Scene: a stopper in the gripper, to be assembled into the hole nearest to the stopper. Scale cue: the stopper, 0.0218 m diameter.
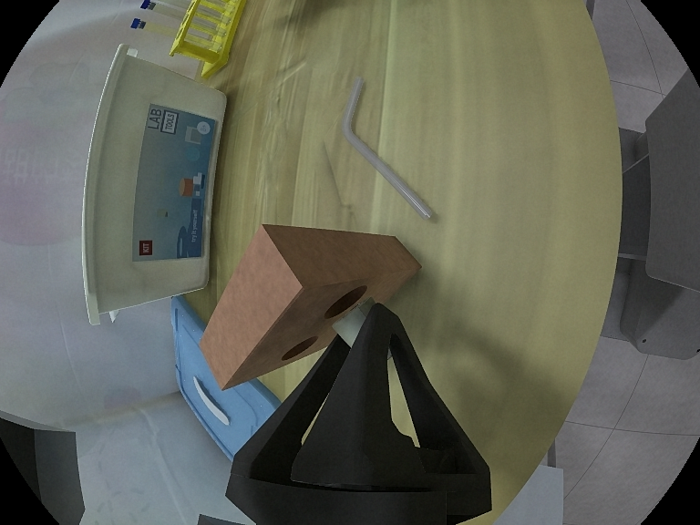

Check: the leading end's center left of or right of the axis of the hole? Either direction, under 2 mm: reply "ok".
ok
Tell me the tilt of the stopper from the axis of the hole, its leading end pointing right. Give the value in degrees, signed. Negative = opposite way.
-1
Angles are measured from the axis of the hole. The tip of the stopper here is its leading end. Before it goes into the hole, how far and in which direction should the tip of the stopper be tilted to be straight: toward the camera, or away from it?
14° away from the camera
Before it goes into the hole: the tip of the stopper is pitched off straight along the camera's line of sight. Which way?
Toward the lens
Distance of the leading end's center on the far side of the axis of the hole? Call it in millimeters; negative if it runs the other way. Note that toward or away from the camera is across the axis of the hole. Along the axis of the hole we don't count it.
-2.2
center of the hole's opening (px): (346, 302)
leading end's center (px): (350, 310)
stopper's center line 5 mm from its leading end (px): (357, 319)
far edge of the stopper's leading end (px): (350, 309)
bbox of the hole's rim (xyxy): [323, 285, 367, 318]
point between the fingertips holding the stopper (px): (369, 322)
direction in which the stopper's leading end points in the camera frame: [-0.61, -0.78, 0.10]
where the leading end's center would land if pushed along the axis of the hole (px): (344, 302)
